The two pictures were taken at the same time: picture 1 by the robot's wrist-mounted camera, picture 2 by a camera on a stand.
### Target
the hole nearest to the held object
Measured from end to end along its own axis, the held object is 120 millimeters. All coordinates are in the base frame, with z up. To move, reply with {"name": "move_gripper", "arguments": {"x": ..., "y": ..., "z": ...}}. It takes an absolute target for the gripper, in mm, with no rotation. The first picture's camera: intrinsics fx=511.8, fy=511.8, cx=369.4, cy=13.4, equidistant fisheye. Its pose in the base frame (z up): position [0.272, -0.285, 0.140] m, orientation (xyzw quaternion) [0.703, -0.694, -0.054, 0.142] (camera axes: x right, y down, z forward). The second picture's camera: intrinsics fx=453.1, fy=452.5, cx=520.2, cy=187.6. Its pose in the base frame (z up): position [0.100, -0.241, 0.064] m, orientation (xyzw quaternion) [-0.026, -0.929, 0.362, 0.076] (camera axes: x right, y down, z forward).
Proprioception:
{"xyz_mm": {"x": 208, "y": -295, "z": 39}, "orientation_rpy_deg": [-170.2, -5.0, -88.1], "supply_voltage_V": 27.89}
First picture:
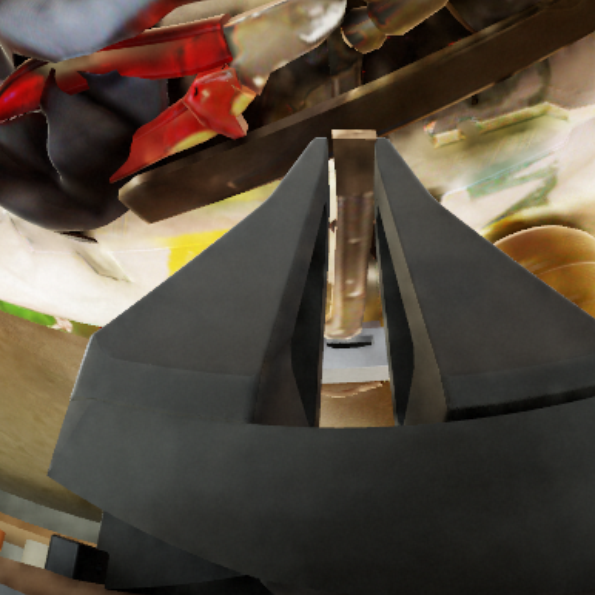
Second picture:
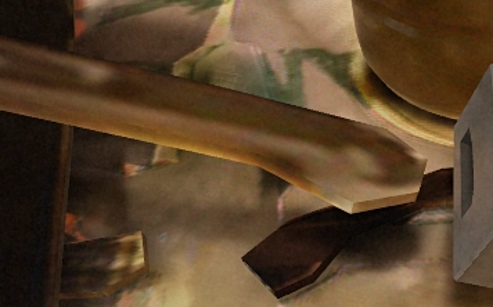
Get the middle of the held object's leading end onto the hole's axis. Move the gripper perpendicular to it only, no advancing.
{"name": "move_gripper", "arguments": {"x": 208, "y": -300, "z": 39}}

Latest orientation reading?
[-170.2, -5.0, -88.1]
